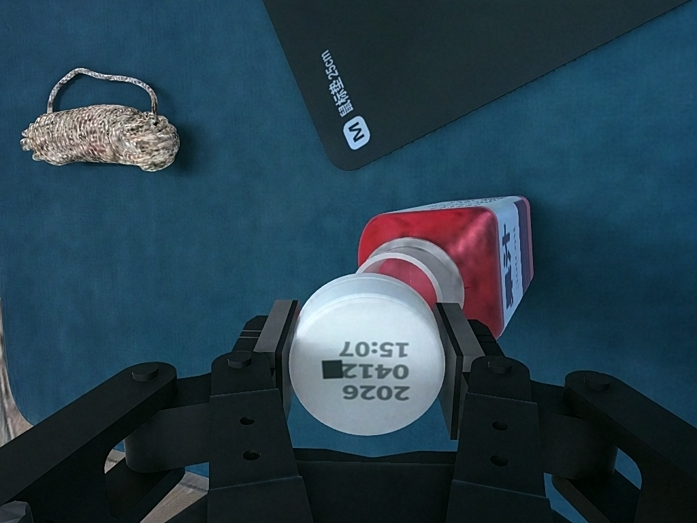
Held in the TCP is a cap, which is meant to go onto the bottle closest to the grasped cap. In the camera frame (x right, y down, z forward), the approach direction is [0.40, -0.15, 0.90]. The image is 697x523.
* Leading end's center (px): (366, 340)
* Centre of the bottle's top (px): (394, 301)
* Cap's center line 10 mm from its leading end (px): (366, 357)
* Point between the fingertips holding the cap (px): (366, 339)
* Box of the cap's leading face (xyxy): [294, 272, 438, 404]
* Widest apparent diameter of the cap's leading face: 144 px
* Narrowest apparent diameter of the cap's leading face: 132 px
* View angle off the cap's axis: 25°
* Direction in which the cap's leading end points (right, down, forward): [0.02, -0.28, 0.96]
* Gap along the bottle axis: 35.5 mm
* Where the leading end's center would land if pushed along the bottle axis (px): (405, 311)
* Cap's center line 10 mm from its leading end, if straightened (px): (351, 351)

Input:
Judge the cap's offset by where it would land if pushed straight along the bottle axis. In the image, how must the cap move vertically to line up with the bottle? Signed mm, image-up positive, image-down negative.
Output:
+3.1 mm

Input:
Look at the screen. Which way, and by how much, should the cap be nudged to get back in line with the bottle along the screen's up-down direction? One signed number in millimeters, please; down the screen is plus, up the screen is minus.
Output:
-3.1 mm

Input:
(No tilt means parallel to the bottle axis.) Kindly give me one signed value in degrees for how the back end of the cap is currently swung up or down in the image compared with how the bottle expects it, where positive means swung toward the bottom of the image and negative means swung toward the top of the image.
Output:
+7°

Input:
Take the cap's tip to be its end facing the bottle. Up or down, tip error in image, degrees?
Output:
Up 7°

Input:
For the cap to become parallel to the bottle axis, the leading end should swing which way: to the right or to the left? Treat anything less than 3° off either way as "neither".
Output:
Right
